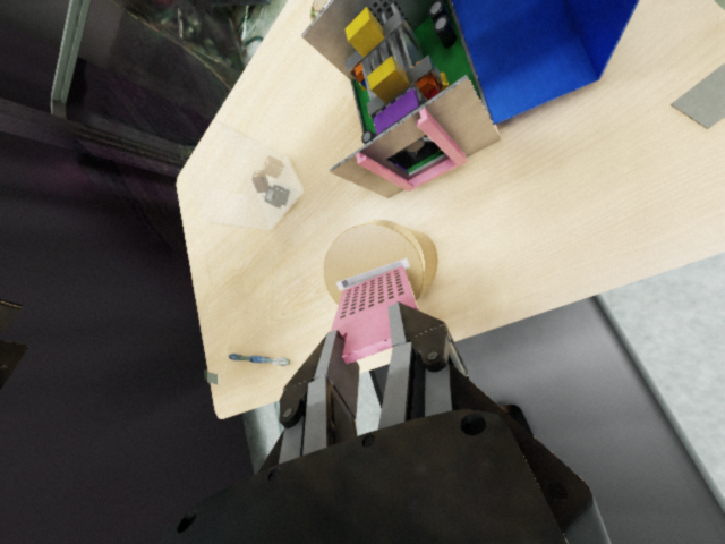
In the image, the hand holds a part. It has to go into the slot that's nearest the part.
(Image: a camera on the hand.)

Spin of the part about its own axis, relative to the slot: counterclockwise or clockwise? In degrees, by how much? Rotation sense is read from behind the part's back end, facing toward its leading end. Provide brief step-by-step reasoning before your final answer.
Across its leading end, its midline runs from [345, 291] to [403, 267]
Matched to the slot, that would run from [344, 290] to [403, 268]
So it's rolled about 2° counterclockwise
Final answer: 2 degrees counterclockwise
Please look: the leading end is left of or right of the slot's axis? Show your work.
Leading end at [373, 279], slot at [371, 275]
Gap along the axis ≈ 7.2 mm
Pushed straight in, it lands at [375, 277]
Its miss has a component of 3.8 px right
Scale that way ≈ 1.11 px/mm
Offset = 3.8 / 1.11 = 3.4 mm
Final answer: right
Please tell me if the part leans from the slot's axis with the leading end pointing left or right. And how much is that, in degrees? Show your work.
Leading end at [373, 279]
50 mm back along its center line: [373, 302]
If it were straight, that would be at [360, 300]
The difference has a component of 12.4 px right
At about 1.42 px/mm, that's 12.4 / 1.42 = 8.7 mm
Its back end leans asin(8.7 / 50) = 10° that way, so its leading end points left
Final answer: 10 degrees left
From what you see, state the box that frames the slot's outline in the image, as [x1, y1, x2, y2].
[341, 260, 404, 288]
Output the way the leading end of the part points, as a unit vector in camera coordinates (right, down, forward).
[0.05, -0.29, 0.95]
